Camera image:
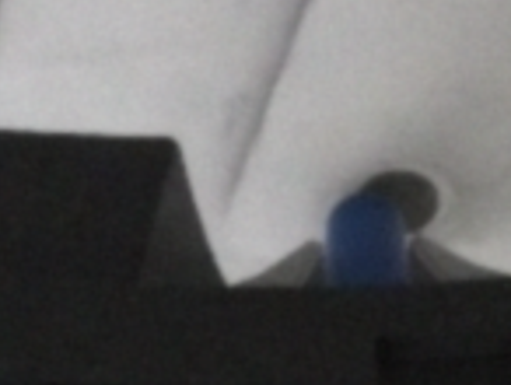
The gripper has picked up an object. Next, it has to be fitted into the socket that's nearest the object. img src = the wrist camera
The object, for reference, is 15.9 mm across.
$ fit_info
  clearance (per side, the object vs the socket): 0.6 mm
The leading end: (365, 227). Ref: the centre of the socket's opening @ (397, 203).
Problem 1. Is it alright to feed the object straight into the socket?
No. Tilt the object's tail end 13.7° away from the camera, pivoting on its leading end. Shift the object 6.7 mm right and 2.8 mm towards the camera. Then guide it straight in.
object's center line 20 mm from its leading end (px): (366, 270)
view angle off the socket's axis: 36.8°
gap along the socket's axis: 4.1 mm
